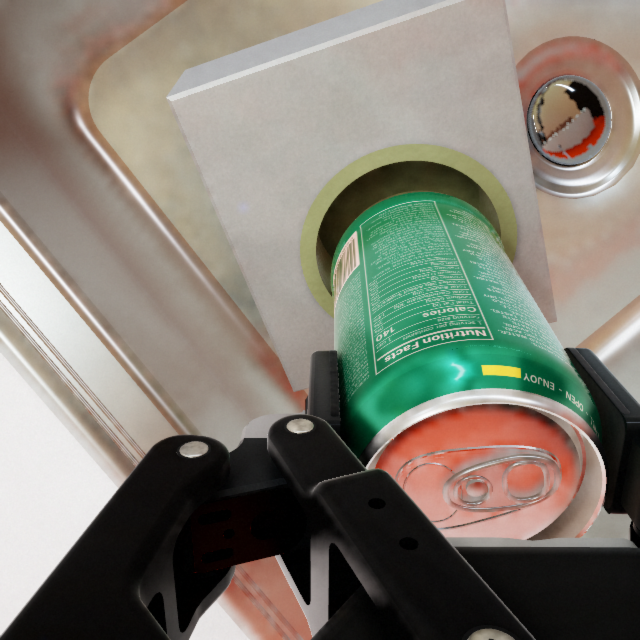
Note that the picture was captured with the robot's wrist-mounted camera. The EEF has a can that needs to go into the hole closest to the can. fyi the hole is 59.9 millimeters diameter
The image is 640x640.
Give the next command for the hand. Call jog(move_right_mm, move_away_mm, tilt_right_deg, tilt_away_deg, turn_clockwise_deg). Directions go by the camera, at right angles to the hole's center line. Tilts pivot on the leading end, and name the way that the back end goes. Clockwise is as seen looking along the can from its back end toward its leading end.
jog(-0.7, -4.1, 1, 1, 0)
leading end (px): (414, 265)
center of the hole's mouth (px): (408, 250)
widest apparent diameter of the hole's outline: 187 px
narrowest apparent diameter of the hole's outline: 164 px
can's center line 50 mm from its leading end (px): (438, 351)
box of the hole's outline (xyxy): [315, 160, 500, 328]
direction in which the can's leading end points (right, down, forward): [0.00, -0.52, 0.85]
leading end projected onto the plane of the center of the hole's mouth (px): (413, 260)
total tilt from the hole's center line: 1°
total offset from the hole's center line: 4 mm
